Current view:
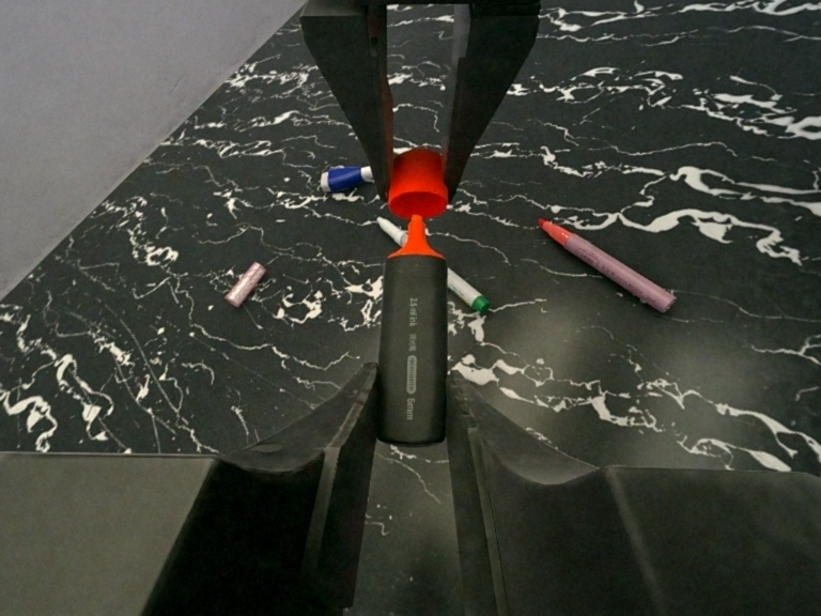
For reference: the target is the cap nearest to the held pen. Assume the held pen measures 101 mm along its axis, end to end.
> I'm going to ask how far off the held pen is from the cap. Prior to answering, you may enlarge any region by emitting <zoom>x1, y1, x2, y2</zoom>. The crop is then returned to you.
<zoom>360, 160, 470, 270</zoom>
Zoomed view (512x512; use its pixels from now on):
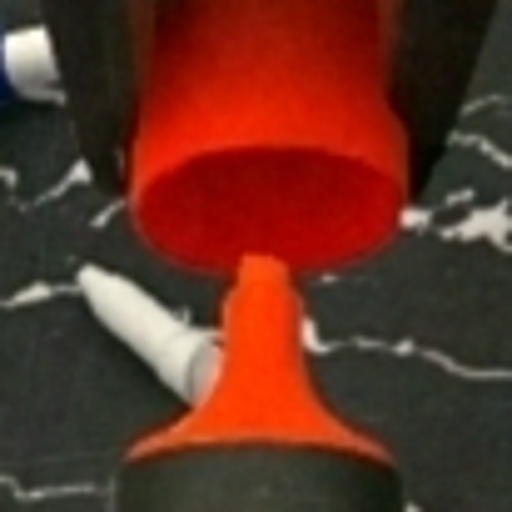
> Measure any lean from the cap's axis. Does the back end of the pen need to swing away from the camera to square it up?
No
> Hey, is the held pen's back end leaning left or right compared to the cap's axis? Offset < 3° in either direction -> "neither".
neither
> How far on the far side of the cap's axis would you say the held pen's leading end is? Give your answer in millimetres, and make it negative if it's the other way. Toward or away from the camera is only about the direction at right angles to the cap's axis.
+5
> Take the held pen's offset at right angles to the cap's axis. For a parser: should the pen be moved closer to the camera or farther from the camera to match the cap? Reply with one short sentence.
It should be moved closer to the camera.
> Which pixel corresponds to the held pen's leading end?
[264, 254]
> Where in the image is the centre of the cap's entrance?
[269, 212]
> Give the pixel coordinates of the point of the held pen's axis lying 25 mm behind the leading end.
[258, 468]
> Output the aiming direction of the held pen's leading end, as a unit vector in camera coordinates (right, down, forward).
[0.03, -0.90, 0.44]
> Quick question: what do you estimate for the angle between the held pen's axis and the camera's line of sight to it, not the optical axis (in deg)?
50°
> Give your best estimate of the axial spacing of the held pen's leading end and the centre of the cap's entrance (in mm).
1 mm
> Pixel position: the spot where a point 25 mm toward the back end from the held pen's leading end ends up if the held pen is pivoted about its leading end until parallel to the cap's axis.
[263, 447]
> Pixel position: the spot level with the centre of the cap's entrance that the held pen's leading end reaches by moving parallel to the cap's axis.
[264, 247]
